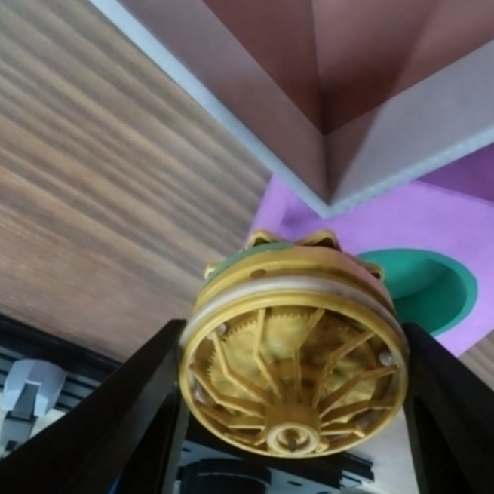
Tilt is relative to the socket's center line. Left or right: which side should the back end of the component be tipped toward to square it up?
Left

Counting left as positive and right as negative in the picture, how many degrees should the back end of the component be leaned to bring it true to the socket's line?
2°

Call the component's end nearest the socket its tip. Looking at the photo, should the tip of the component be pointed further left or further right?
It should be pointed further right.

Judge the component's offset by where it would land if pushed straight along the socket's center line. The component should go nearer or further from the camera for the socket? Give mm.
Further, 39.5 mm.

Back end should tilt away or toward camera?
away

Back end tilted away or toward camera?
toward

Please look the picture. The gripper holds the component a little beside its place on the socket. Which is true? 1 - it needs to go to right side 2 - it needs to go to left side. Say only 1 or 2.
1
